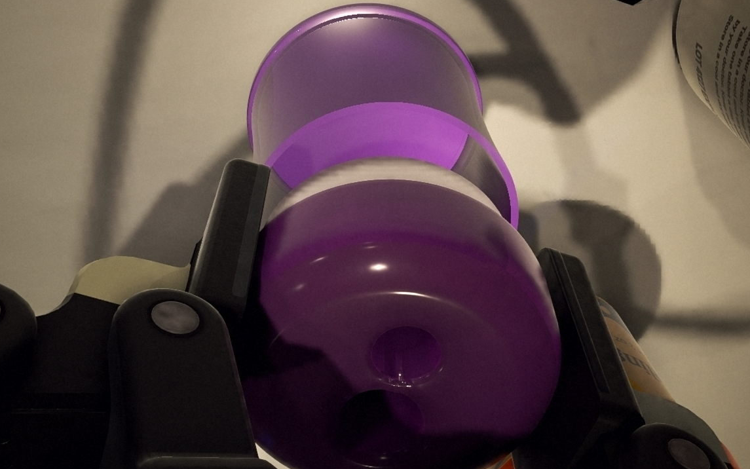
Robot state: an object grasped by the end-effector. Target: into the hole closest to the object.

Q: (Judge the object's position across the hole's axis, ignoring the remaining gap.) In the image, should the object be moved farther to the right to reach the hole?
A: Yes
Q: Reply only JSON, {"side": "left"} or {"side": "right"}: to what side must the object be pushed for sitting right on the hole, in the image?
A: {"side": "right"}
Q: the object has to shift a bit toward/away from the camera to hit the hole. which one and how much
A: toward, 3.6 mm
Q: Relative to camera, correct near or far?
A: Near
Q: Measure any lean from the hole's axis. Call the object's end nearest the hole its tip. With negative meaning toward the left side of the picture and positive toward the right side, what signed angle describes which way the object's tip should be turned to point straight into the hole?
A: -3°
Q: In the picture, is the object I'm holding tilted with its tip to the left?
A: No
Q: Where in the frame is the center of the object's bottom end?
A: [384, 270]
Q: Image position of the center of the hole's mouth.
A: [381, 228]
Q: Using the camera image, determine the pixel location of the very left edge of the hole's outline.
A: [254, 247]
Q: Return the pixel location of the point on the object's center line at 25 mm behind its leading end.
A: [389, 379]
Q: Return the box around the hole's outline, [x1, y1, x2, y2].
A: [252, 109, 511, 330]
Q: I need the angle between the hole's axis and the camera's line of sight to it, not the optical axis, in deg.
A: 32°
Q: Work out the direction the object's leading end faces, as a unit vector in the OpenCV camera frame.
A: [0.02, -0.52, 0.85]
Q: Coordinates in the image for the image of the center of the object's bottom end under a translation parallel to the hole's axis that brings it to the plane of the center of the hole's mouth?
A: [380, 247]
